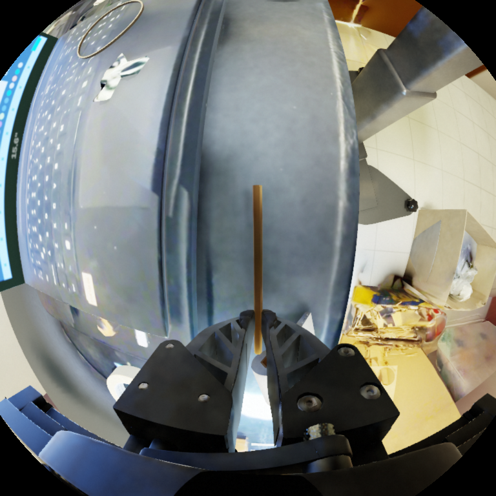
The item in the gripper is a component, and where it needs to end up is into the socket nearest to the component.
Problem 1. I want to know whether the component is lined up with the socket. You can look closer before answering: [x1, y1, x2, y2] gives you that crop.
[210, 310, 310, 410]
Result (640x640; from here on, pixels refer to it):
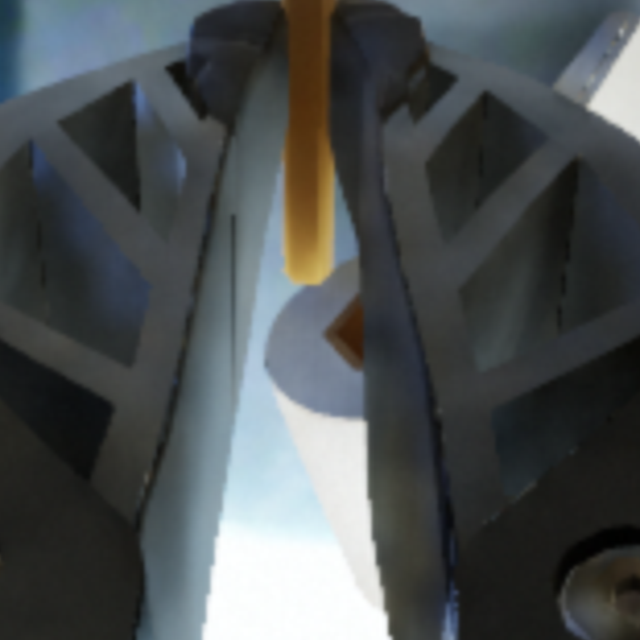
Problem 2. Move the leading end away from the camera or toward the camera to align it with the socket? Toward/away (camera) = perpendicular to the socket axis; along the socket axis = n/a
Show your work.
Leading end at [307, 271], socket at [391, 326]
Gap along the axis ≈ 2.8 mm
Pushed straight in, it lands at [314, 291]
Its miss has a component of 57.3 px away from the camera
Scale that way ≈ 6.44 px/mm
Offset = 57.3 / 6.44 = 8.9 mm
Answer: toward
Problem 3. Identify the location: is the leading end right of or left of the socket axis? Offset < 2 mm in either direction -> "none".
left
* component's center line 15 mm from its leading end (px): [308, 151]
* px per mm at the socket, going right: 10.7
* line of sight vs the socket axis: 48 degrees
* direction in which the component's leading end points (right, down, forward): [0.02, 0.98, 0.20]
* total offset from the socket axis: 10.7 mm
